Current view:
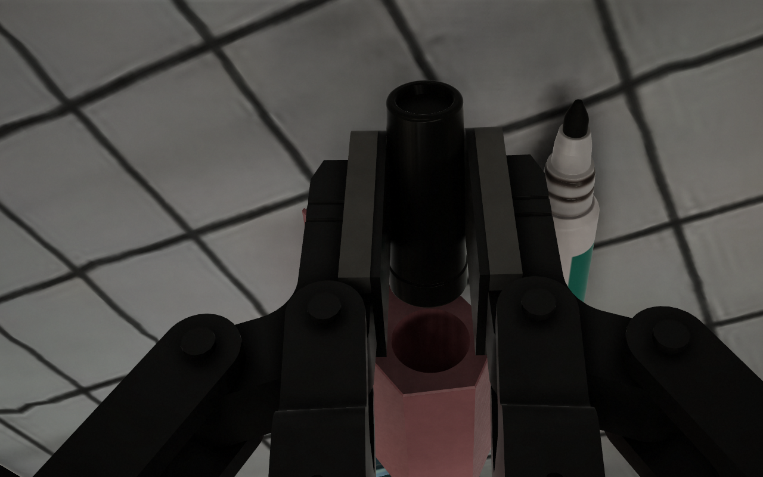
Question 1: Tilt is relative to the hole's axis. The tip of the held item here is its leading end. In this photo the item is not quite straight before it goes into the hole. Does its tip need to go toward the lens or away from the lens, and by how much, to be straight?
Away from the lens, 8°
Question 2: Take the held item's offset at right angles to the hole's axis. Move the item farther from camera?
No
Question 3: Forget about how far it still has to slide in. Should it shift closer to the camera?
Yes
